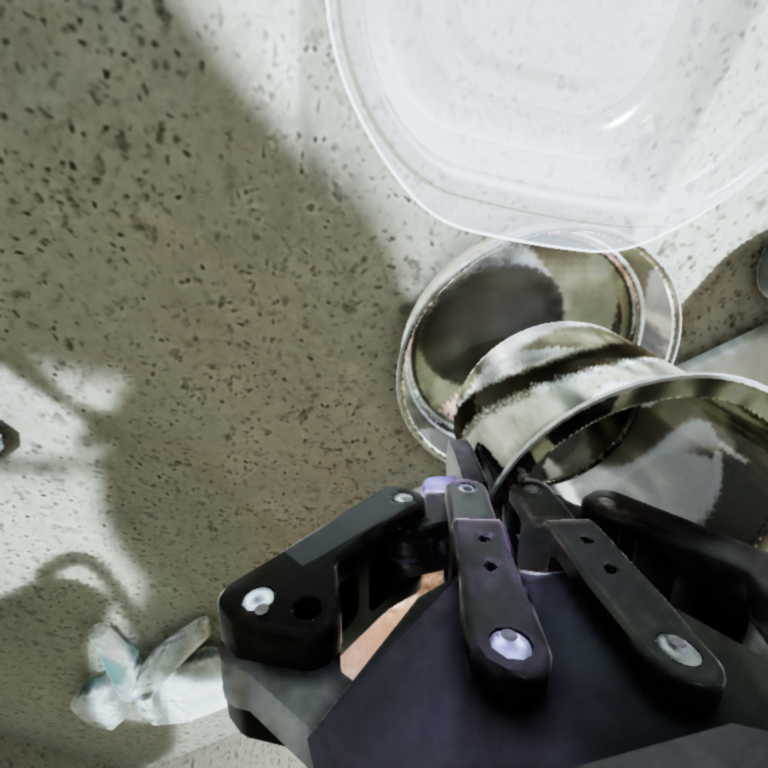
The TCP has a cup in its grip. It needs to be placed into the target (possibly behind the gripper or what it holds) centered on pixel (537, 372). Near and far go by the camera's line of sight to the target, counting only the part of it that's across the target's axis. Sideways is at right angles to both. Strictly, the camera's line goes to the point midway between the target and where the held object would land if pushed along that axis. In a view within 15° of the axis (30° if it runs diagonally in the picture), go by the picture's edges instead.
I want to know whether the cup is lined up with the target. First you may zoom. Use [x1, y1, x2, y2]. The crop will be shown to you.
[270, 180, 740, 650]
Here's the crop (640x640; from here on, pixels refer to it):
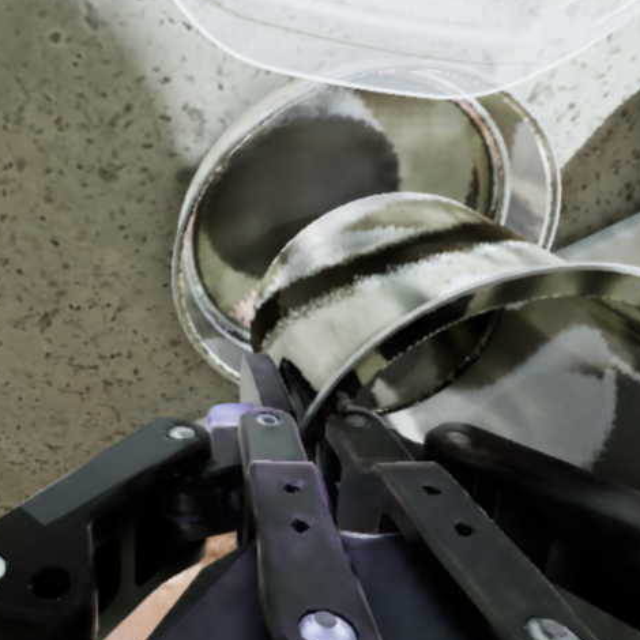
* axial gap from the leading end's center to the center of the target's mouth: 13.6 mm
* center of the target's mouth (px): (364, 262)
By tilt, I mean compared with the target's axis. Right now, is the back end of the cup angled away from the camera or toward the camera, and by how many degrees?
Toward the camera, 7.8 degrees
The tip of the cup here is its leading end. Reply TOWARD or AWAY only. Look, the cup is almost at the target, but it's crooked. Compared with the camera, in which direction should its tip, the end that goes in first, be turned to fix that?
TOWARD
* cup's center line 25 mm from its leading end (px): (408, 352)
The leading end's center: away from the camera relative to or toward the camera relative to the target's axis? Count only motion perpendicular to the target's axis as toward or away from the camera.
away
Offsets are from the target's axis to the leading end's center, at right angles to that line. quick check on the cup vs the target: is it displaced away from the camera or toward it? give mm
away from the camera, 10.1 mm
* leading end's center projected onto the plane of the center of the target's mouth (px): (361, 290)
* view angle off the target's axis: 39.8 deg
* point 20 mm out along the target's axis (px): (388, 294)
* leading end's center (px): (376, 312)
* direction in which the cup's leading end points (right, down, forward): [-0.05, -0.43, 0.90]
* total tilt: 8.3 deg
